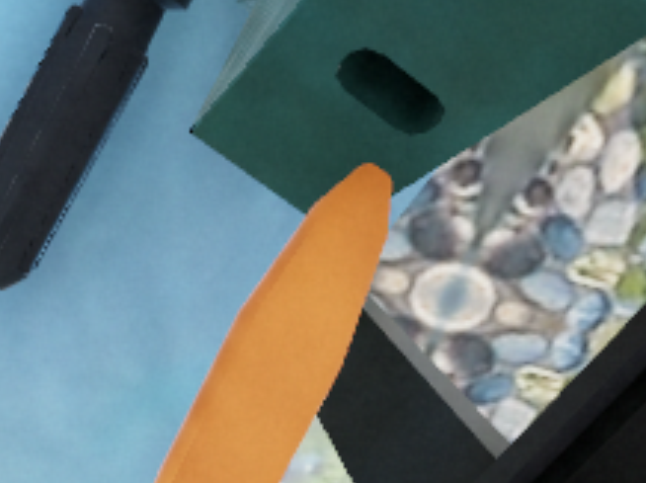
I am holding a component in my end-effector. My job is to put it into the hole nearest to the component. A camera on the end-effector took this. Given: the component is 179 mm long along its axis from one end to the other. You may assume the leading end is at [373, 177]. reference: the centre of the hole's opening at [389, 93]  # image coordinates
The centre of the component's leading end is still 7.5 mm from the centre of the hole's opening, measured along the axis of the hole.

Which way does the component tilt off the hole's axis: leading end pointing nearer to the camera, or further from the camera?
Further

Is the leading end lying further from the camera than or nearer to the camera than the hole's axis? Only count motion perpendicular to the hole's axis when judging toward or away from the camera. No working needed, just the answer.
Further

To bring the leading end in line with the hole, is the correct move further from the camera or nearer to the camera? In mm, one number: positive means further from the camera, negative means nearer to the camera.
-7.0

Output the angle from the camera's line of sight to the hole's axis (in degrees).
55.5 degrees

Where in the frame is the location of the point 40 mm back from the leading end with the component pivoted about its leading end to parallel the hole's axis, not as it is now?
[249, 417]

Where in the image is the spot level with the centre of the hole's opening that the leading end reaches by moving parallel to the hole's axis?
[396, 132]

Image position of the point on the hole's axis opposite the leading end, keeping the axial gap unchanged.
[365, 140]
